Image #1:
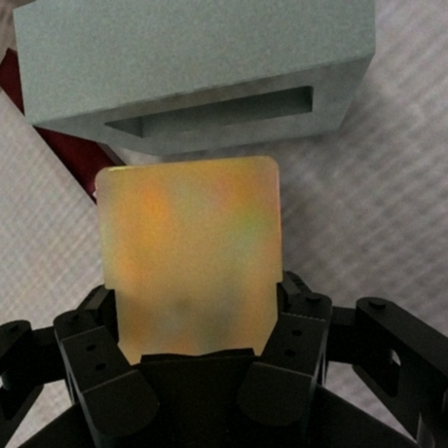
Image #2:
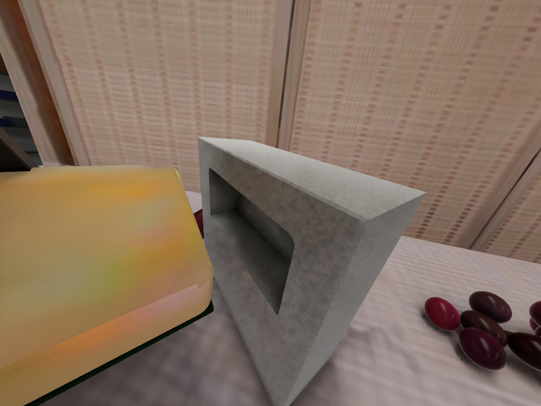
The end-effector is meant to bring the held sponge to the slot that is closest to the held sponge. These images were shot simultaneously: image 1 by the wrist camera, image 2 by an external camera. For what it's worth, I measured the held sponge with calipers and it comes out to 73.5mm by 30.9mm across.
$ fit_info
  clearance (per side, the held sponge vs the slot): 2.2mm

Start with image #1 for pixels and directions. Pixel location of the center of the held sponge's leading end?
(186, 164)
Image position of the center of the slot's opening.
(208, 117)
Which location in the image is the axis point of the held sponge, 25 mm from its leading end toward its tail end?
(190, 221)
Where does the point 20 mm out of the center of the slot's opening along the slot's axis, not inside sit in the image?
(211, 168)
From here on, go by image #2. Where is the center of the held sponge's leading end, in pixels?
(192, 226)
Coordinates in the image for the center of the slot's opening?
(234, 222)
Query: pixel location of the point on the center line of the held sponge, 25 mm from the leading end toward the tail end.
(126, 241)
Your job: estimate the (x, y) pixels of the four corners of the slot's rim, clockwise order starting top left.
(208, 166), (296, 239), (277, 316), (210, 215)
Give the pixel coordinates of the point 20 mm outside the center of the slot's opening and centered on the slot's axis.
(190, 233)
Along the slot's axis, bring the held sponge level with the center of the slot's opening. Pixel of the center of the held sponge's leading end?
(224, 219)
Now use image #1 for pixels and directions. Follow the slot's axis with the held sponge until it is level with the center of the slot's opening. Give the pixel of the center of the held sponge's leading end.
(183, 125)
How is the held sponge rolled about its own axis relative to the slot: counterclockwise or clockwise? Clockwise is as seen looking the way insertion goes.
Clockwise
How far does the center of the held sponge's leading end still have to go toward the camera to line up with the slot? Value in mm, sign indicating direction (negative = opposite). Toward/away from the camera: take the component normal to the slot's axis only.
9.1
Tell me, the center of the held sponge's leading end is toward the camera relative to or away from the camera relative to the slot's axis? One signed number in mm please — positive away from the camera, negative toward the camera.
9.1
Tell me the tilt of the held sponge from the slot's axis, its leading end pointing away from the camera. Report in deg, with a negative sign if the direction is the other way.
-1
